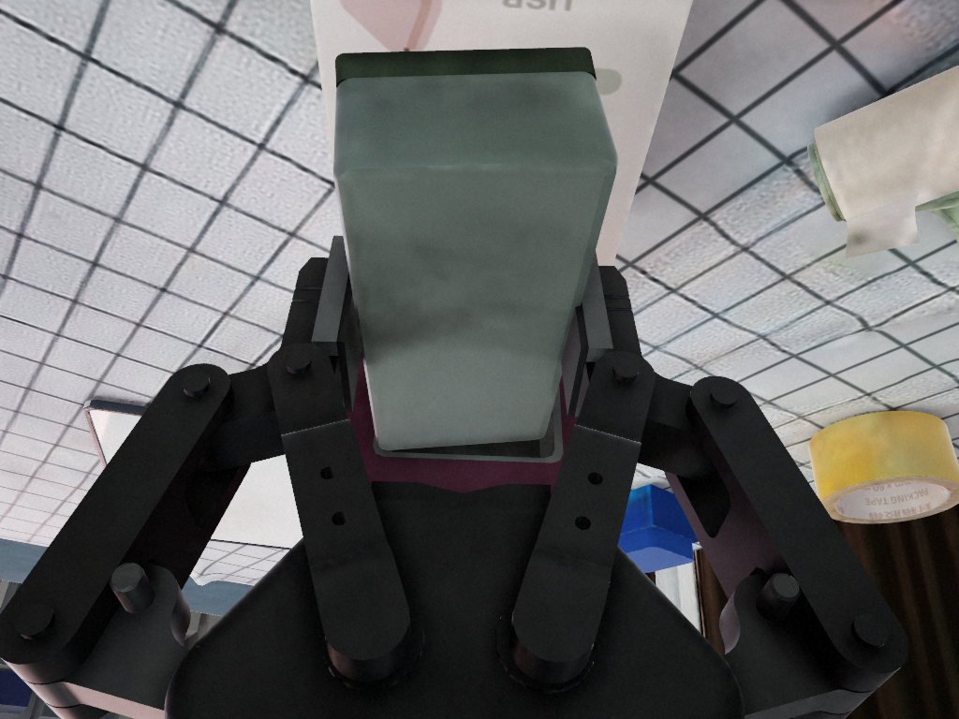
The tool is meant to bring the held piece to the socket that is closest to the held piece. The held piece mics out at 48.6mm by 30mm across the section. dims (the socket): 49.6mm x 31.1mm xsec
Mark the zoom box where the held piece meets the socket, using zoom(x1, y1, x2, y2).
zoom(160, 160, 700, 700)
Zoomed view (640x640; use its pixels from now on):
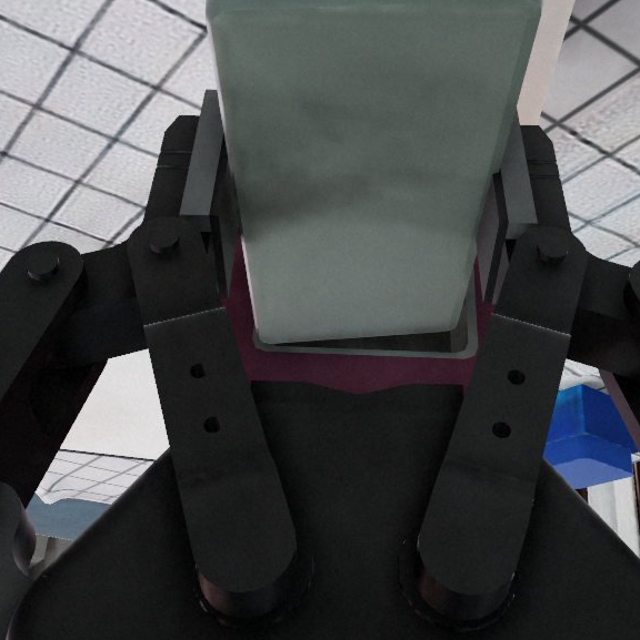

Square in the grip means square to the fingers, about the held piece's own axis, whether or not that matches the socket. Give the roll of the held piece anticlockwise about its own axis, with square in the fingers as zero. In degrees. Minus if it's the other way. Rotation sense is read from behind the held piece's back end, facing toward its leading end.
6

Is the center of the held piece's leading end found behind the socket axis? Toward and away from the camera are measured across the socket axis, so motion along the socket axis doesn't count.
Yes

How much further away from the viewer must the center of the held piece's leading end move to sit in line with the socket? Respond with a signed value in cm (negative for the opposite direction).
-0.12

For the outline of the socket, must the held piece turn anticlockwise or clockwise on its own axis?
Clockwise

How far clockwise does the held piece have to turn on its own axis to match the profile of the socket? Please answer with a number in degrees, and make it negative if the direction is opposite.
7

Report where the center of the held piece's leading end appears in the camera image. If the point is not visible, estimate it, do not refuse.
(354, 285)

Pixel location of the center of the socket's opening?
(367, 291)

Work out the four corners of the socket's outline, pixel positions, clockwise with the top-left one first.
(272, 234), (465, 242), (468, 353), (262, 345)

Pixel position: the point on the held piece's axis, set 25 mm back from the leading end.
(356, 233)

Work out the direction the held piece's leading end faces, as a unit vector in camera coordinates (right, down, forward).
[-0.04, 0.52, 0.86]

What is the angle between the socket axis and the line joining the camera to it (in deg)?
27°

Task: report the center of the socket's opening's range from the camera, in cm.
23.0 cm

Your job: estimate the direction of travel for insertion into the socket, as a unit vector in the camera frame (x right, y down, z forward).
[-0.04, 0.51, 0.86]

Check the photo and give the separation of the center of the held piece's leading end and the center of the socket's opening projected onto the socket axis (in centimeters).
0.05 cm

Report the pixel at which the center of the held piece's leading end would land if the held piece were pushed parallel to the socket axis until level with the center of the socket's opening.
(354, 286)
